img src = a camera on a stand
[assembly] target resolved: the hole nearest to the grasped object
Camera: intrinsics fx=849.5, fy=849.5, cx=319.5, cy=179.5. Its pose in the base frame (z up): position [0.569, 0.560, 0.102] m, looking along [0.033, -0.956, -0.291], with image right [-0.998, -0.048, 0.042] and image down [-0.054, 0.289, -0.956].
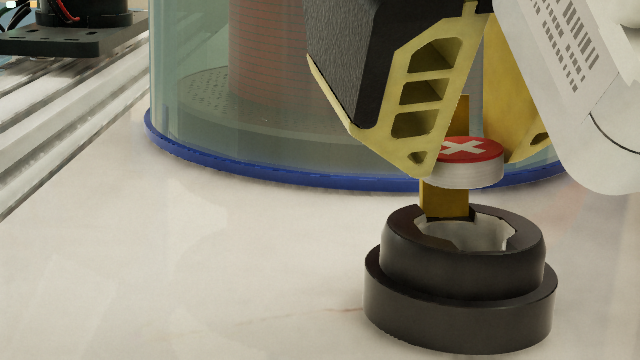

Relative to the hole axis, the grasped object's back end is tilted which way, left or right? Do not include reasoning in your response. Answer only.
Left
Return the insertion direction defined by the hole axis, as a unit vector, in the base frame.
[0.00, 0.00, -1.00]
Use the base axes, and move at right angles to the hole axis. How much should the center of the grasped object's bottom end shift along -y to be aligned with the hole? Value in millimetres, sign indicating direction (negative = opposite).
-5
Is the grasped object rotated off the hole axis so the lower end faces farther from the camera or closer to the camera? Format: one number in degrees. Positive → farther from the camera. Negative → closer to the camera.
3
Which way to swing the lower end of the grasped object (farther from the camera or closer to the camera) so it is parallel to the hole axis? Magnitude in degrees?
Closer, 3 degrees
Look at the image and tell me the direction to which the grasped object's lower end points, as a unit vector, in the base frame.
[-0.10, -0.03, -0.99]
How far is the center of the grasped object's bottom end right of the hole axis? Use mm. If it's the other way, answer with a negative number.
-3
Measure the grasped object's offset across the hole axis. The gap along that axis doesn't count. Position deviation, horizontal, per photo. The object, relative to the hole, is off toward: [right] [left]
Left
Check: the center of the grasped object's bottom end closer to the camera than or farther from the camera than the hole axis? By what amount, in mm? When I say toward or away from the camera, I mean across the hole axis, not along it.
Farther, 4 mm
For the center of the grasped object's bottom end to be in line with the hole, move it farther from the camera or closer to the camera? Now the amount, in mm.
Closer, 4 mm
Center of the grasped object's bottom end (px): [461, 175]
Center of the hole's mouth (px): [466, 227]
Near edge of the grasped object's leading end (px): [460, 189]
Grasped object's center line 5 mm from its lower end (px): [461, 158]
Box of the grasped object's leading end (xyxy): [420, 163, 503, 189]
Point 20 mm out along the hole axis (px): [473, 155]
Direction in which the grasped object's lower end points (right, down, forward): [0.06, 0.95, 0.32]
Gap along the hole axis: 13 mm
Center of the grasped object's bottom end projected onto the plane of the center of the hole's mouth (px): [457, 221]
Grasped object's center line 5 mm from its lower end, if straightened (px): [463, 157]
